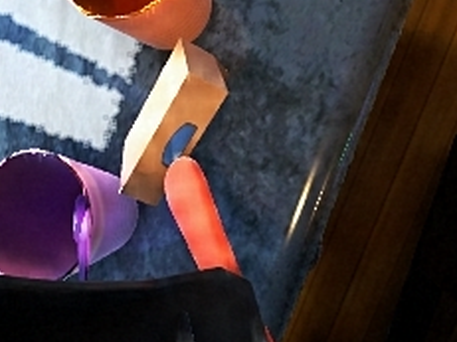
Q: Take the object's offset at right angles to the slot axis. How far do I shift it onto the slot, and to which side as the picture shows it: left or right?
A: 1.8 mm to the right

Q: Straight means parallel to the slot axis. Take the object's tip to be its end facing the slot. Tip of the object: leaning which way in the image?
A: Left

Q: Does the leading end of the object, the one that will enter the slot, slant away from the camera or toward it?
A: toward

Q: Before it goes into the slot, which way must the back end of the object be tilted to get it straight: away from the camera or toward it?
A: The back end must be tilted 2° toward the camera.

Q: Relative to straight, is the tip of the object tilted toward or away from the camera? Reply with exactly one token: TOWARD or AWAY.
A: TOWARD
